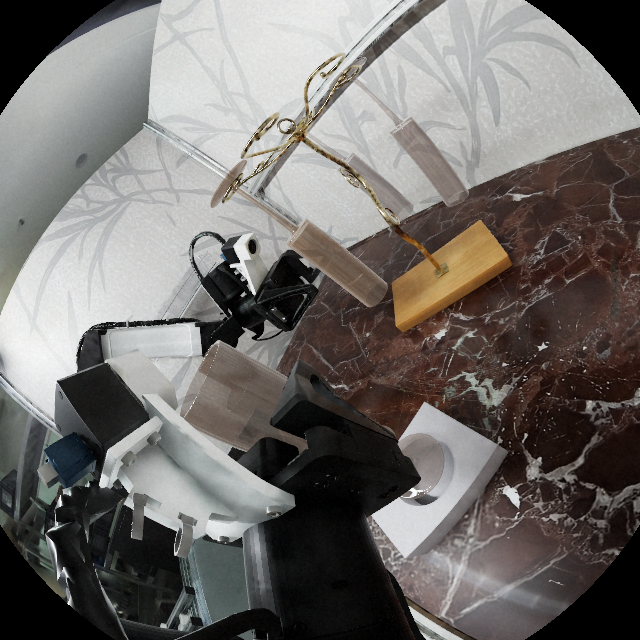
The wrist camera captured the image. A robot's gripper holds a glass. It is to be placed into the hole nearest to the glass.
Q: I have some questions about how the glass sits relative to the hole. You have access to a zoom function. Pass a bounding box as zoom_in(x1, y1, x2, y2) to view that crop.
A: zoom_in(80, 250, 470, 640)
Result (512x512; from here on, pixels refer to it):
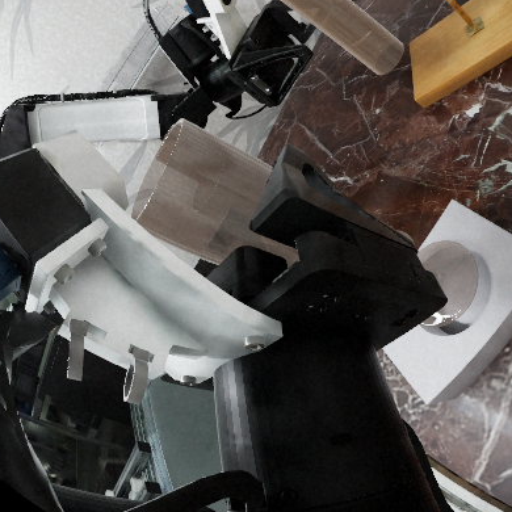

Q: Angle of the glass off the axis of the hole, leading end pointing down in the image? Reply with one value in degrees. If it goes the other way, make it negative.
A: -1

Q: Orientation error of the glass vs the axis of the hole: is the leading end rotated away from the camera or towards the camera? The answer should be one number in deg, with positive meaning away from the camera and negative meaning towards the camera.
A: 1

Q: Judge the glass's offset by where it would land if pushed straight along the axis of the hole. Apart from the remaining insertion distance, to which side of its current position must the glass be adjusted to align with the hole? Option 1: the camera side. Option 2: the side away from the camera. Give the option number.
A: 1

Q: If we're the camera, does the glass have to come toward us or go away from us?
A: toward us

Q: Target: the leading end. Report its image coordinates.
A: (438, 283)

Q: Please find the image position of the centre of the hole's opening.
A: (448, 290)

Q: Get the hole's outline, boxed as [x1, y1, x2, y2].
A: [410, 245, 491, 336]

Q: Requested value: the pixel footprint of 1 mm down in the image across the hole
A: 1.3

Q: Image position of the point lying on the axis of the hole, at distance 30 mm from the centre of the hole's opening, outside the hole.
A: (426, 284)

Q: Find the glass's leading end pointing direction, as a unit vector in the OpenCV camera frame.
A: [0.76, 0.52, 0.40]

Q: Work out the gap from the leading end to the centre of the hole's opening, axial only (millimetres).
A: 9.5

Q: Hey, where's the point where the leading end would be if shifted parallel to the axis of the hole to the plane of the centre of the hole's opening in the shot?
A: (444, 285)

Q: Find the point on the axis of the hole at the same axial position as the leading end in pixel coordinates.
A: (441, 288)
